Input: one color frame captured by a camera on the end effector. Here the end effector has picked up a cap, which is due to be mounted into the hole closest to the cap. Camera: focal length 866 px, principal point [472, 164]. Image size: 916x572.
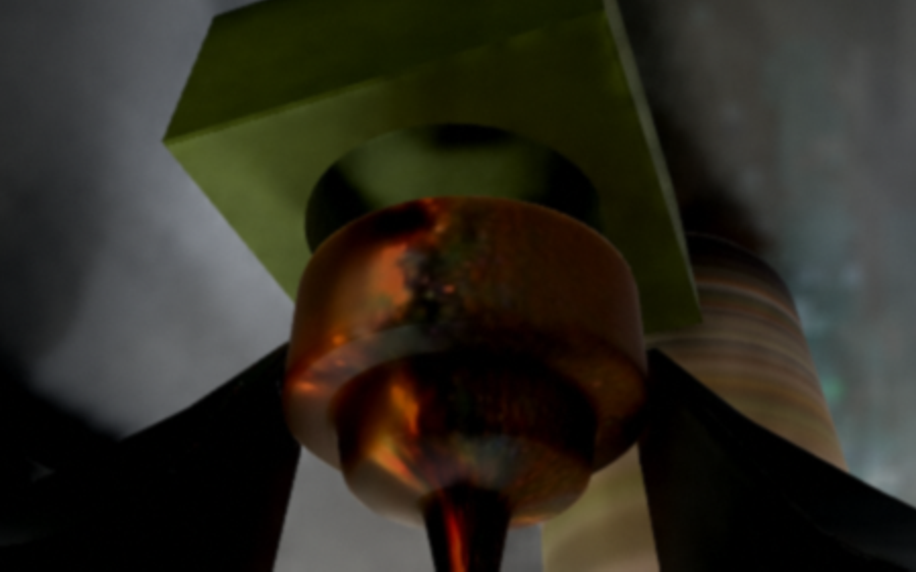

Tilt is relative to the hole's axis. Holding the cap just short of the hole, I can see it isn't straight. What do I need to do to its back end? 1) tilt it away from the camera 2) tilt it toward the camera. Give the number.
2
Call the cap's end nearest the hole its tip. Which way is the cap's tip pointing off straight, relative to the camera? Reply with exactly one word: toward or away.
toward
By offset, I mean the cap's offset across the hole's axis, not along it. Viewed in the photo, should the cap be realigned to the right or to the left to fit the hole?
Left
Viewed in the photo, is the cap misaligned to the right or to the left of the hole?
Right
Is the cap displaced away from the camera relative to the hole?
No
